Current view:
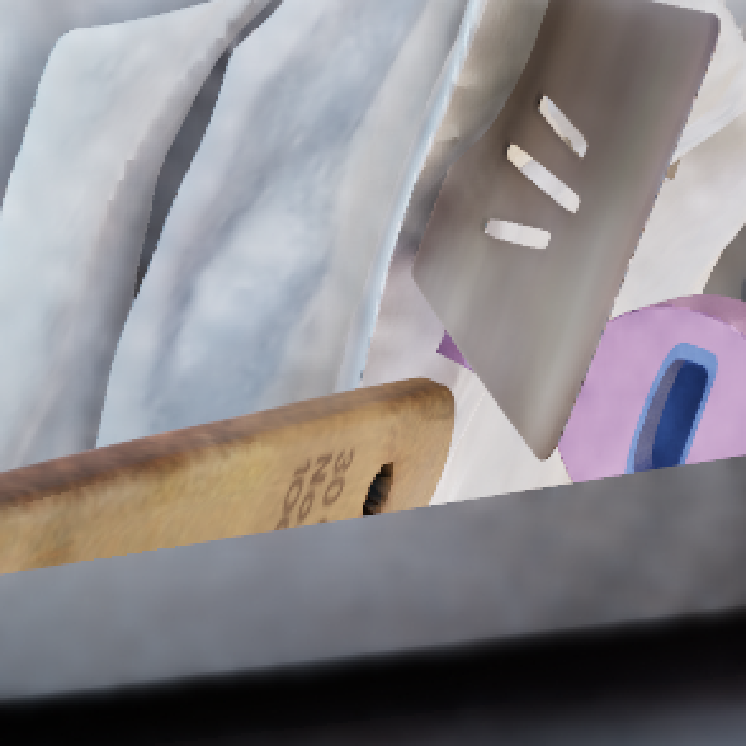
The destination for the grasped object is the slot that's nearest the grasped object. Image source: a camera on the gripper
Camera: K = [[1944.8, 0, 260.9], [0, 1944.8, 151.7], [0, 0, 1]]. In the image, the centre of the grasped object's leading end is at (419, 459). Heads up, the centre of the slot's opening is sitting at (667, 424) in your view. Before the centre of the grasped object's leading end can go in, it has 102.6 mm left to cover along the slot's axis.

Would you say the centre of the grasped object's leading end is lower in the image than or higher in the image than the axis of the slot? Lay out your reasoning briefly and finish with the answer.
Leading end at (419, 459), slot at (667, 424)
Gap along the axis ≈ 102.6 mm
Pushed straight in, it lands at (626, 375)
Its miss has a component of 46.1 px toward the top of the picture
Scale that way ≈ 5.93 px/mm
Offset = 46.1 / 5.93 = 7.8 mm
Answer: higher
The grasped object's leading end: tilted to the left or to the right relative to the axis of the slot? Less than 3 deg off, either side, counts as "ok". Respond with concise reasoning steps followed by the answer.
Leading end at (419, 459)
50 mm back along its center line: (231, 524)
If it were straight, that would be at (245, 530)
The difference has a component of 14.2 px to the left
At about 9.22 px/mm, that's 14.2 / 9.22 = 1.5 mm
Its tail end leans asin(1.5 / 50) = 2° that way, so its leading end points to the right
Answer: ok
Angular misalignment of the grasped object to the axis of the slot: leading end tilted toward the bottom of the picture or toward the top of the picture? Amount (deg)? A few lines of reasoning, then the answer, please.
Leading end at (419, 459)
50 mm back along its center line: (231, 524)
If it were straight, that would be at (245, 530)
The difference has a component of 4.5 px toward the top of the picture
At about 10.17 px/mm, that's 4.5 / 10.17 = 0.4 mm
Its tail end leans asin(0.4 / 50) = 0° that way
Answer: 0 deg
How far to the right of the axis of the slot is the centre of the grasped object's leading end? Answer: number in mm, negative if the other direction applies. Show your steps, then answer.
Leading end at (419, 459), slot at (667, 424)
Gap along the axis ≈ 102.6 mm
Pushed straight in, it lands at (626, 375)
Its miss has a component of 41.0 px to the left
Scale that way ≈ 5.88 px/mm
Offset = 41.0 / 5.88 = 7.0 mm
Answer: -7.0
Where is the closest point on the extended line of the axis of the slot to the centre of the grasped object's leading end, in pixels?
(474, 528)
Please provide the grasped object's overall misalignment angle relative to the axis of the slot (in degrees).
2 deg
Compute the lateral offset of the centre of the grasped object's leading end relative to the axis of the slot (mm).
10.4 mm
